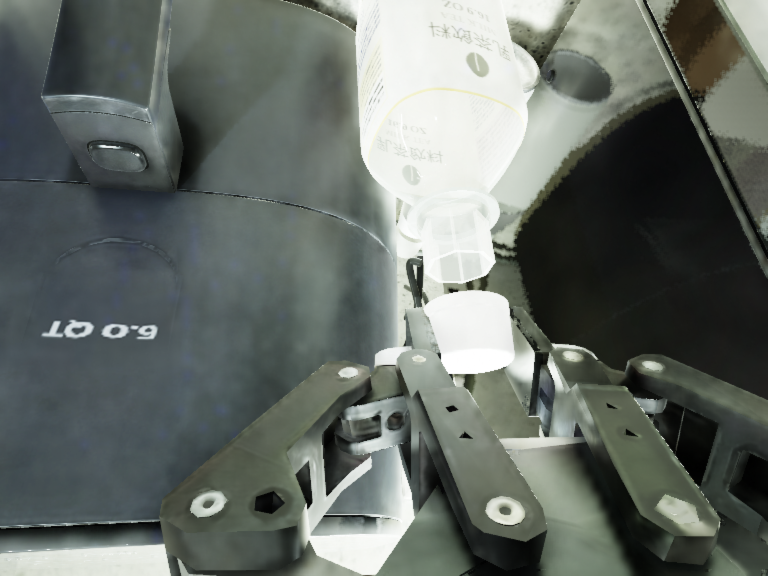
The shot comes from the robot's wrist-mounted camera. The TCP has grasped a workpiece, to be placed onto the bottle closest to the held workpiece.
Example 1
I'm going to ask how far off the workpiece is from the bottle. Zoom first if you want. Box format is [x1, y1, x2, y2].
[370, 210, 550, 390]
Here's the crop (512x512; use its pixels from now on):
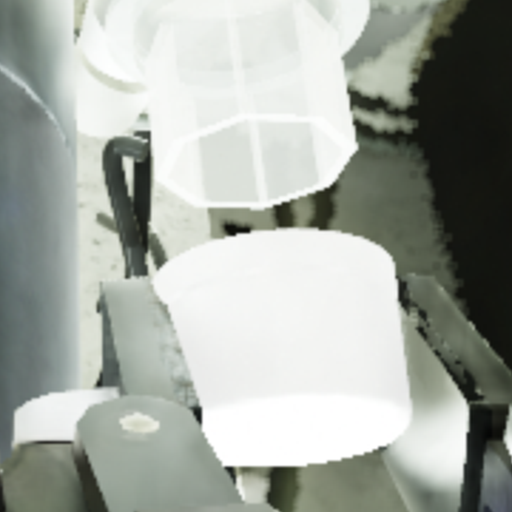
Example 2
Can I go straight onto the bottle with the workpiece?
Not yet. Shift the workpiece 9 mm toward the camera. Then push it straight on.
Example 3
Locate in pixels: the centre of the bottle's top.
(254, 164)
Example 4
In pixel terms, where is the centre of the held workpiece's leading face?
(271, 279)
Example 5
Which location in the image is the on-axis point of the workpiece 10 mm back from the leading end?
(279, 356)
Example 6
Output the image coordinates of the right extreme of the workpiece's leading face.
(393, 266)
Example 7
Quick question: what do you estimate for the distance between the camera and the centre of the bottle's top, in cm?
16.3 cm
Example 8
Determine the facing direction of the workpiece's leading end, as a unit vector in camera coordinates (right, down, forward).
[-0.02, -0.90, 0.43]
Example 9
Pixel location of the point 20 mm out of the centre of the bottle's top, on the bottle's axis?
(275, 318)
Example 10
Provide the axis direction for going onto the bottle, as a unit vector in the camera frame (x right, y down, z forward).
[-0.05, -0.89, 0.46]
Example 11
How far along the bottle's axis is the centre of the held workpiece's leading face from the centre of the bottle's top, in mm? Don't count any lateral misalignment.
11 mm
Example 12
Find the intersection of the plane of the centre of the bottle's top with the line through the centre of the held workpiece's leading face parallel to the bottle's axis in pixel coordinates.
(260, 200)
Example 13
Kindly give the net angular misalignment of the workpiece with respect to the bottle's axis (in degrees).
2.0
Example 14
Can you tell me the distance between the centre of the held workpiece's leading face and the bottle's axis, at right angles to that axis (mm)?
9
